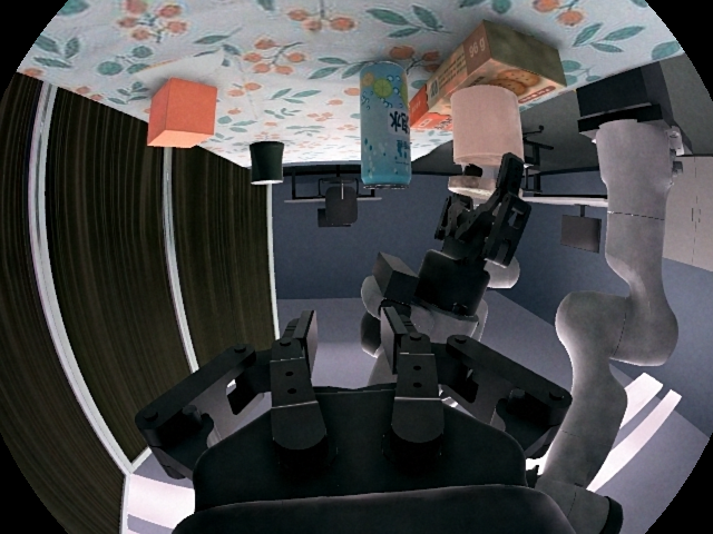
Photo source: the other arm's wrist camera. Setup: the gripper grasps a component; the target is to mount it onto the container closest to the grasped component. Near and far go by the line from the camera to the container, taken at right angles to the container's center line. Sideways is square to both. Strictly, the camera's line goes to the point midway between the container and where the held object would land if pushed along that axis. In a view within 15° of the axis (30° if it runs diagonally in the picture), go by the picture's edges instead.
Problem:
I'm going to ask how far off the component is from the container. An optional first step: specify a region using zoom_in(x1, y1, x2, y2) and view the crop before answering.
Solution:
zoom_in(410, 130, 540, 260)
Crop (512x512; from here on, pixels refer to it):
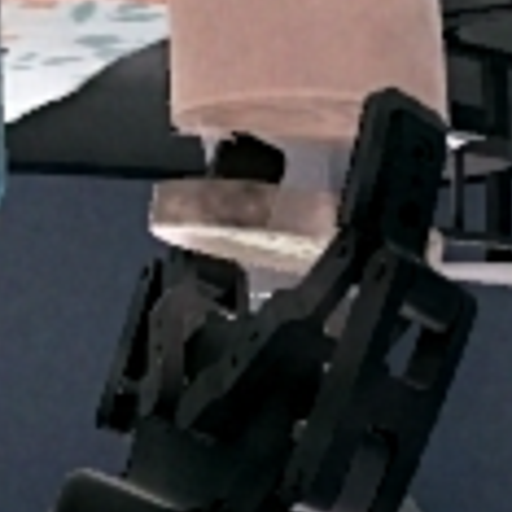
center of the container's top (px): x=309, y=116
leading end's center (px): x=299, y=214
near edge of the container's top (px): x=309, y=88
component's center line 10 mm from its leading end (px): x=294, y=250
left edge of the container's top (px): x=177, y=115
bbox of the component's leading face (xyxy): [154, 178, 443, 247]
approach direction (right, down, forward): [-0.02, -0.98, -0.21]
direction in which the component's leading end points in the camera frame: [0.13, -0.97, -0.22]
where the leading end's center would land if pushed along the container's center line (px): x=296, y=114
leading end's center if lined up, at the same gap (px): x=312, y=215
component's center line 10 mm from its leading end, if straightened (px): x=299, y=251
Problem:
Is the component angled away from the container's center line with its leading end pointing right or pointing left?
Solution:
right
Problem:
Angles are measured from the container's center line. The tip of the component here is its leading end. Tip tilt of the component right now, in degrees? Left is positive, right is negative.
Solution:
-7.8°
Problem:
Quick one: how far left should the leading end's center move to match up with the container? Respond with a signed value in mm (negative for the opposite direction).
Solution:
-4
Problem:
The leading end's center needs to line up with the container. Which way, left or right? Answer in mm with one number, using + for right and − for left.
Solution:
+4
